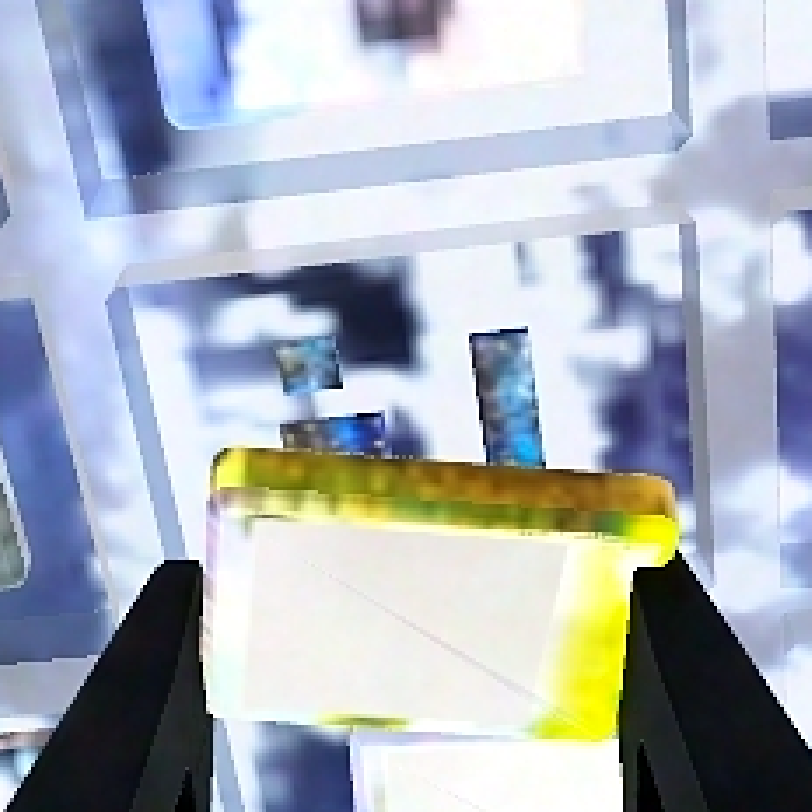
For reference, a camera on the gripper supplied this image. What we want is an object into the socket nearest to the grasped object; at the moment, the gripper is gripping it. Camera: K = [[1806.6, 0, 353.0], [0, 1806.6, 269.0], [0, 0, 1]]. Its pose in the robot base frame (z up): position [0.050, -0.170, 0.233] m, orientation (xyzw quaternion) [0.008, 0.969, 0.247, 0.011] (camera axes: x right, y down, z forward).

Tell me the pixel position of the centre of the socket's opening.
(423, 449)
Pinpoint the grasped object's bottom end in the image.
(426, 573)
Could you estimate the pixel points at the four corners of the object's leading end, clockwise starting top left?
(213, 436), (677, 468), (611, 692), (202, 665)
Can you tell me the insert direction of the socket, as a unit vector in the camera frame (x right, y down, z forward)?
[0.02, -0.48, 0.88]
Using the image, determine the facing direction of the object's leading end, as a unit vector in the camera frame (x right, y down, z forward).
[0.02, -0.66, 0.75]
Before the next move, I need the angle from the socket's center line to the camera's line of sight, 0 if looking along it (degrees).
34°
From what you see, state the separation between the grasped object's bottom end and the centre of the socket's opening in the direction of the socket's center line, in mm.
16.5 mm
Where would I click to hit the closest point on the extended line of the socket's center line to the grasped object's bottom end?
(426, 575)
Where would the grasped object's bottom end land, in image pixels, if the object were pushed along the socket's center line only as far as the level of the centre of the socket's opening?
(422, 447)
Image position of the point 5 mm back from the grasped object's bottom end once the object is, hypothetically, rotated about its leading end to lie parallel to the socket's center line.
(427, 616)
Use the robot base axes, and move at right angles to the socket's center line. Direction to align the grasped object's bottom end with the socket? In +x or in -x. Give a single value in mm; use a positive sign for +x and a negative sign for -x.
-0.1
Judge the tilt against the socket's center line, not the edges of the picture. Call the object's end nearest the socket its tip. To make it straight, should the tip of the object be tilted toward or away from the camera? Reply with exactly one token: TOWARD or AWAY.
AWAY
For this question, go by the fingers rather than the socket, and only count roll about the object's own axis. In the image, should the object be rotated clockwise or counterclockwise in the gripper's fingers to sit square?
counterclockwise
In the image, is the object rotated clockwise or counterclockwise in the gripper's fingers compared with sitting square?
clockwise
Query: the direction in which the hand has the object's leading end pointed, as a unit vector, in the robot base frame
[-0.01, -0.22, -0.98]
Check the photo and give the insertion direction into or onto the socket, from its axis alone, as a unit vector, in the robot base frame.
[0.00, 0.00, -1.00]
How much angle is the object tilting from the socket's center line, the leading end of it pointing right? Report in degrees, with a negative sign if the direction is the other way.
+1
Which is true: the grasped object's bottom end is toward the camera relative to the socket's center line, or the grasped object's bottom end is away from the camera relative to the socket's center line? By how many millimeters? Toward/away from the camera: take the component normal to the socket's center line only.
toward, 0.2 mm
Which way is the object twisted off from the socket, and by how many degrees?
Clockwise, 13°
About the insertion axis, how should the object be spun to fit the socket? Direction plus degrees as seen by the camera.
CCW 13°
